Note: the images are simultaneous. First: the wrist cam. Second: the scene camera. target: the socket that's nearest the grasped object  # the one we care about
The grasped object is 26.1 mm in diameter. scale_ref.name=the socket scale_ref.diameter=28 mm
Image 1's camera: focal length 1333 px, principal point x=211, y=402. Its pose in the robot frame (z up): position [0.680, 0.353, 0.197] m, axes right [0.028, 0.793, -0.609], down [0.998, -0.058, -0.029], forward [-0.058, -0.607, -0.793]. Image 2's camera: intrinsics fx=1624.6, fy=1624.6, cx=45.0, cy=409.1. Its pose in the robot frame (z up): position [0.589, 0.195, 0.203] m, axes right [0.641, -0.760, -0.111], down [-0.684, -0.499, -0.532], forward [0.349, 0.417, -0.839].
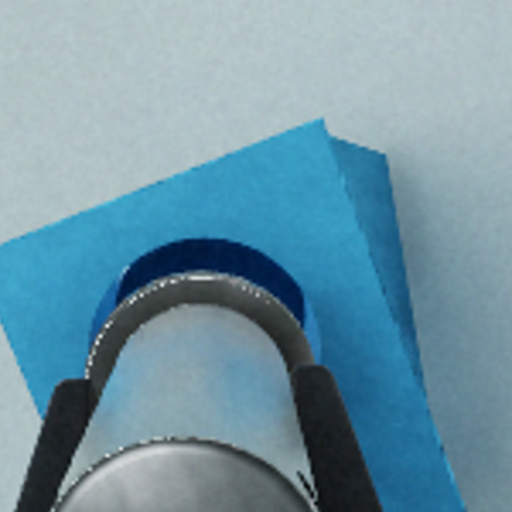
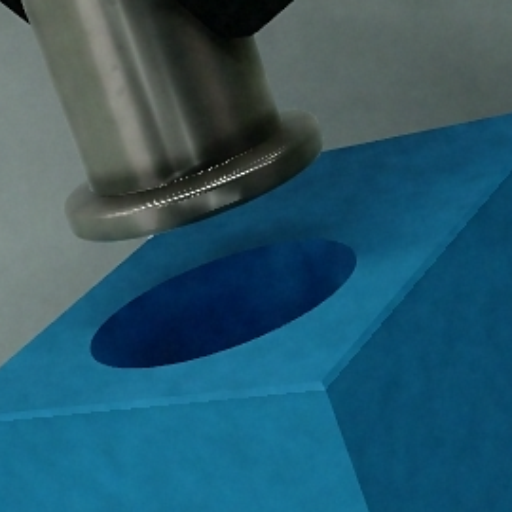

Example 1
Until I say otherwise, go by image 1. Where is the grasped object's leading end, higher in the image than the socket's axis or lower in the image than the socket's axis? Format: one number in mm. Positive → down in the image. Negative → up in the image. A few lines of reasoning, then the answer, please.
Leading end at x=201, y=386, socket at x=204, y=354
Gap along the axis ≈ 11.3 mm
Pushed straight in, it lands at x=203, y=369
Its miss has a component of 15.5 px down in the image
Scale that way ≈ 8.19 px/mm
Offset = 15.5 / 8.19 = 1.9 mm
=> 1.9
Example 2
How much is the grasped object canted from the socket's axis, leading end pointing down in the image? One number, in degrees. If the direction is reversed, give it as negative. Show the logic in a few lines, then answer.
Leading end at x=201, y=386
30 mm back along its center line: x=195, y=451
If it were straight, that would be at x=193, y=444
The difference has a component of 8.0 px down in the image
At about 10.8 px/mm, that's 8.0 / 10.8 = 0.7 mm
Its back end leans asin(0.7 / 30) = 1° that way, so its leading end points up in the image
=> -1
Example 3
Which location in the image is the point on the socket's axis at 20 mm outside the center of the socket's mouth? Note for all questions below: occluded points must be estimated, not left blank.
x=200, y=382
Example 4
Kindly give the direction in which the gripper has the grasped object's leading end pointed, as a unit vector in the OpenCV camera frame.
[0.01, -0.21, 0.98]
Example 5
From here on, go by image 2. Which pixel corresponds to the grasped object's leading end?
x=197, y=189
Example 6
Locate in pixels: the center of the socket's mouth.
x=220, y=301
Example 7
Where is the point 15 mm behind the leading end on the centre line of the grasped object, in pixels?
x=146, y=43
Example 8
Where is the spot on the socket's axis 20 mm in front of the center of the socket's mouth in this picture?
x=151, y=115
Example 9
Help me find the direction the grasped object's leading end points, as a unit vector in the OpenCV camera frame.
[0.35, 0.88, 0.32]
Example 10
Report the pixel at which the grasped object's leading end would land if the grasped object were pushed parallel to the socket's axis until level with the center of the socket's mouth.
x=234, y=292
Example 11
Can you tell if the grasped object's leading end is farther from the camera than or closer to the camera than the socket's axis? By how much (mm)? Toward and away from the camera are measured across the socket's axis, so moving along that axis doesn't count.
Farther, 1.0 mm
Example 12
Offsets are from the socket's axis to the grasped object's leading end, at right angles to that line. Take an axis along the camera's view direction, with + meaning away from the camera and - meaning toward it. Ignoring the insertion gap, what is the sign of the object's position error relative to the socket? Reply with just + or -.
+
